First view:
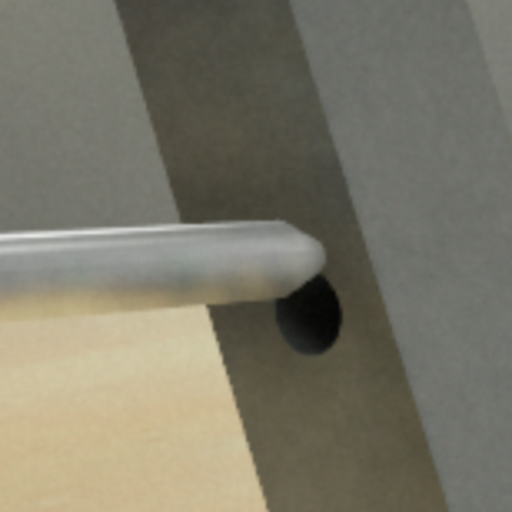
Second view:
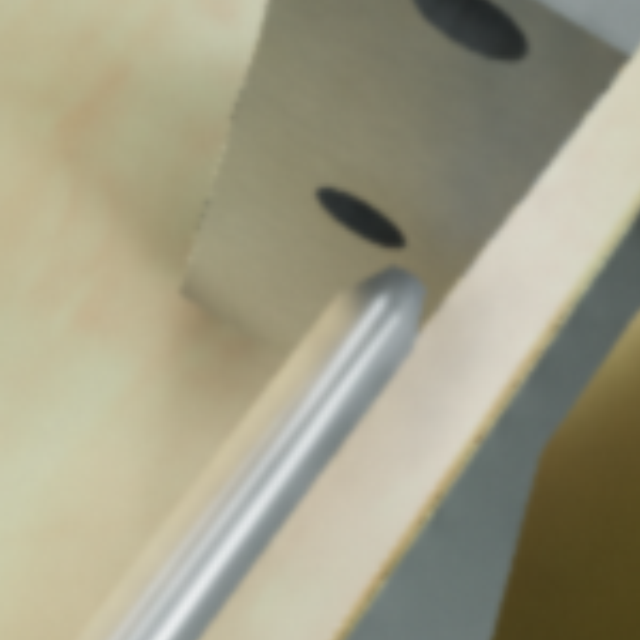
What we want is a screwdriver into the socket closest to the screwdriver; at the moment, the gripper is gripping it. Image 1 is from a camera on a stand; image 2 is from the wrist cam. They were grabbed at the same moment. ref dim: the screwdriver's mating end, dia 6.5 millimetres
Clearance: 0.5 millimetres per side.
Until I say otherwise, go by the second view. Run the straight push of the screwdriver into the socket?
Not yet. Tilt the screwdriver's back end 4.4° to the right and 4.9° further from the camera, pivoting on its leading end. Move the screwdriver 5.1 mm to the left and 3.8 mm further from the camera. Then guide it straight in.
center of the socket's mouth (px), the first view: (307, 313)
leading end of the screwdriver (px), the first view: (312, 257)
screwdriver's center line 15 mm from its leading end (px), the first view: (172, 265)
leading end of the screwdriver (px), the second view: (407, 280)
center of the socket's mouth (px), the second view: (360, 218)
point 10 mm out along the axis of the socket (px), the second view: (288, 330)
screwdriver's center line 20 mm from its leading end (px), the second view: (241, 499)
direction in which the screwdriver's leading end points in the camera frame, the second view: [0.60, -0.73, 0.32]
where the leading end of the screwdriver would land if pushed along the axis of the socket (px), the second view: (430, 242)
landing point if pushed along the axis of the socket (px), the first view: (337, 253)
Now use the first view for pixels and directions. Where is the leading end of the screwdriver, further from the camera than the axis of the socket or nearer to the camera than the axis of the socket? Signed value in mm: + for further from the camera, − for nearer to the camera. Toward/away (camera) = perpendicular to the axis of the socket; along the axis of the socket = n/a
-4.5
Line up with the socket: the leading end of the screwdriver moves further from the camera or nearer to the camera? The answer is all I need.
further
